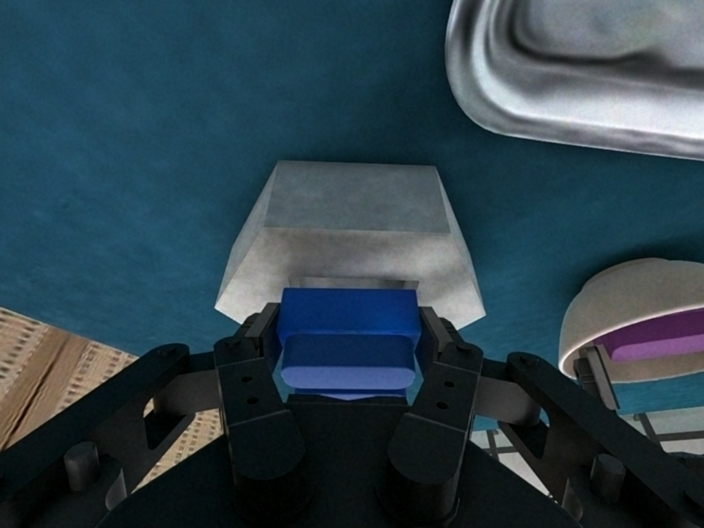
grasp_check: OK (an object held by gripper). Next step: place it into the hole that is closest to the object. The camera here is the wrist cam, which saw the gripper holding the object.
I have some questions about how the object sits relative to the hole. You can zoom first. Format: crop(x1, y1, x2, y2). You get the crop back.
crop(190, 230, 480, 520)
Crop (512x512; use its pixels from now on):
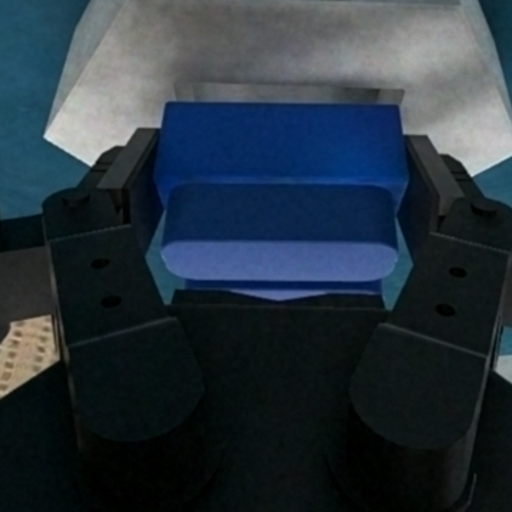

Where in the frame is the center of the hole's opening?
x=285, y=145

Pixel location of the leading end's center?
x=282, y=160

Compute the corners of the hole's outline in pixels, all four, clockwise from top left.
x=172, y=81, x=406, y=88, x=370, y=192, x=193, y=188

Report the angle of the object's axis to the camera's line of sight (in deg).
61

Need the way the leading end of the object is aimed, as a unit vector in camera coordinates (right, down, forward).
[0.01, -0.78, 0.63]

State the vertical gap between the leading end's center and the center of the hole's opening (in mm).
9

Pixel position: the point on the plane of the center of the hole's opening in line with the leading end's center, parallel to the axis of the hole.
x=282, y=134

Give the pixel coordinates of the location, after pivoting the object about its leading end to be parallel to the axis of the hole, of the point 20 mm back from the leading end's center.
x=281, y=225

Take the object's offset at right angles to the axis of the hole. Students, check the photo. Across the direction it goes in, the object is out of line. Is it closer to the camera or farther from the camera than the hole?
Closer

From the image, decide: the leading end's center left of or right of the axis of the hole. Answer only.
left

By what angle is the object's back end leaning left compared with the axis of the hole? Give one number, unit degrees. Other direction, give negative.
0

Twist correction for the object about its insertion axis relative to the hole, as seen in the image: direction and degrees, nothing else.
clockwise 2°

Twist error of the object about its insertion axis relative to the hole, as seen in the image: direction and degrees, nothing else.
counterclockwise 2°

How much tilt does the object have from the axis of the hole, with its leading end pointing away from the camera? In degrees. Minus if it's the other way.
1

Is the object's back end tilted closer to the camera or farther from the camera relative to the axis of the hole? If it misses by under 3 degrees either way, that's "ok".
ok
